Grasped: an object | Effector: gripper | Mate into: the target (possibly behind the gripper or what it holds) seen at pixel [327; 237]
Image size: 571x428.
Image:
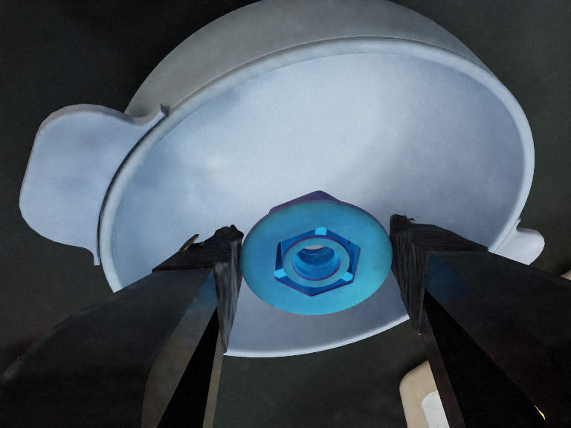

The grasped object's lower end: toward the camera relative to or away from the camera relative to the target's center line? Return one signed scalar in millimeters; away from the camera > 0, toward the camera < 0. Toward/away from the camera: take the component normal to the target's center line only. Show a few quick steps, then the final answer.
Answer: Leading end at (313,232), target at (327,237)
Gap along the axis ≈ 4.8 mm
Pushed straight in, it lands at (308,218)
Its miss has a component of 23.6 px toward the camera
Scale that way ≈ 2.41 px/mm
Offset = 23.6 / 2.41 = 9.8 mm
So: -9.8
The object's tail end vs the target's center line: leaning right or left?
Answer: Left
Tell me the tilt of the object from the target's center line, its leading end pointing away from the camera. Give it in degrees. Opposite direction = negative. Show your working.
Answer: If it were straight, the object would be seen about 50° from end-on
It's seen about 40° from end-on
Its tail end leans 50 - 40 = 10° toward the camera, so its leading end points away from the camera
So: 10
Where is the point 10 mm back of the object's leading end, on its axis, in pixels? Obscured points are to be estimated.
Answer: (315,258)
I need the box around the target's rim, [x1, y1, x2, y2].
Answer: [112, 53, 523, 351]
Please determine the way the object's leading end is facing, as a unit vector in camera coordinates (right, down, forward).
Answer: [-0.03, -0.61, 0.79]
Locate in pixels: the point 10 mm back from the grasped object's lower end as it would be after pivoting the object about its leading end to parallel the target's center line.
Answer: (323,261)
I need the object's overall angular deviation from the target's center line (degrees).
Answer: 14°
